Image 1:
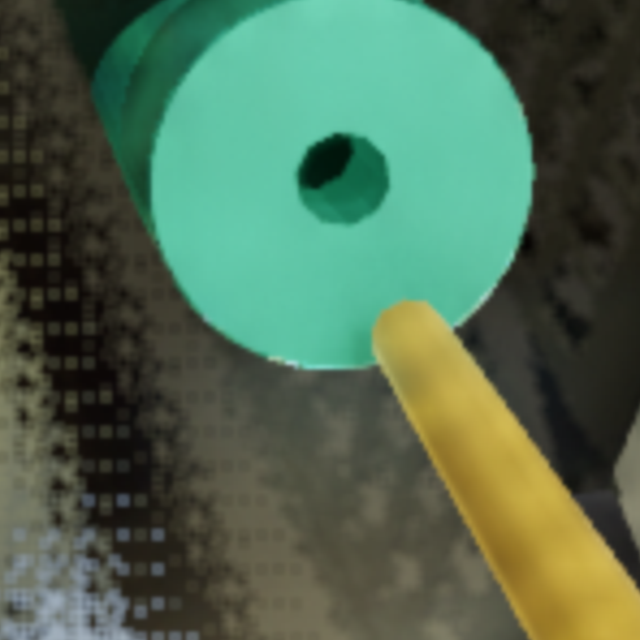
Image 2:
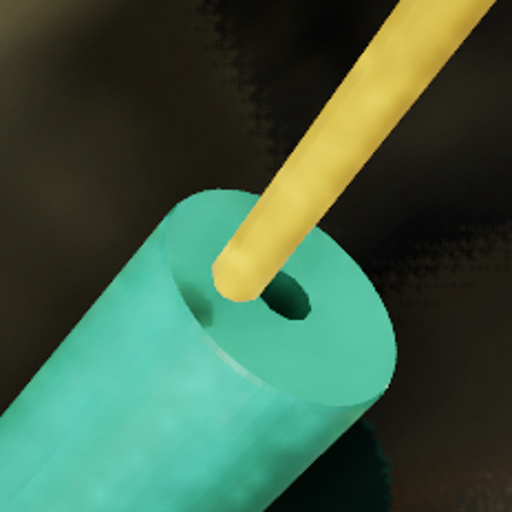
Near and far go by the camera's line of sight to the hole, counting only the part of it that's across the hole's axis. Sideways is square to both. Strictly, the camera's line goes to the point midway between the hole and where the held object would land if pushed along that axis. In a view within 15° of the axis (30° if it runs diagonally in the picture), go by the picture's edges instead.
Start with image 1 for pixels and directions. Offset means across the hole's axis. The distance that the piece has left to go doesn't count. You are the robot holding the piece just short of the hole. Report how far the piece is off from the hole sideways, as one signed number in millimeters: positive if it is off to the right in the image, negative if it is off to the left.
+3.6 mm
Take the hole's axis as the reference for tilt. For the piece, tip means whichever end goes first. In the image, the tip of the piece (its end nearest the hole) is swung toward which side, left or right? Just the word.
left
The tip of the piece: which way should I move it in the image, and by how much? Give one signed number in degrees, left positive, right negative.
-4°
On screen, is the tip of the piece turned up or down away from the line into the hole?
up
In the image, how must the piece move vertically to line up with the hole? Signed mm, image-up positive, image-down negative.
+9.4 mm
